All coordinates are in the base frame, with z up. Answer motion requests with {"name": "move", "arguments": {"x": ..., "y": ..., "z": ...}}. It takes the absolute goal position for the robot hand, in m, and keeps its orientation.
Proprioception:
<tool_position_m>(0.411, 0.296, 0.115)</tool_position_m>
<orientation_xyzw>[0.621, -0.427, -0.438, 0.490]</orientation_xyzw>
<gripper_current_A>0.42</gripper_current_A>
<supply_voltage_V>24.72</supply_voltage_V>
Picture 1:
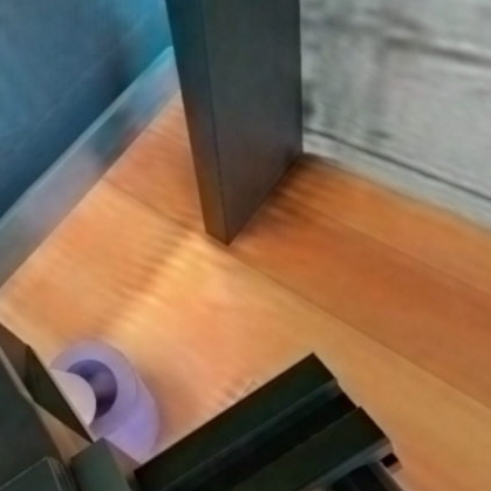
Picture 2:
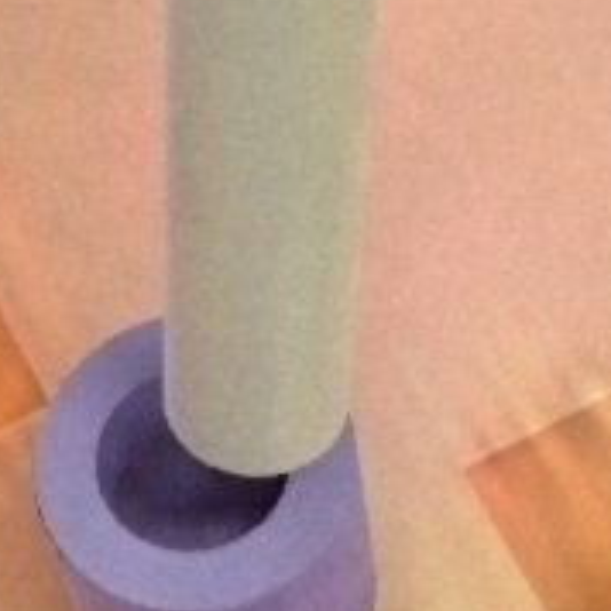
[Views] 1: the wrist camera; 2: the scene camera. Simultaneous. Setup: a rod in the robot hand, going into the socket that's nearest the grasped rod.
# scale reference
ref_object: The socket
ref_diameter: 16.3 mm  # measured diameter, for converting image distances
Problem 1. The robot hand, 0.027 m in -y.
{"name": "move", "arguments": {"x": 0.411, "y": 0.269, "z": 0.115}}
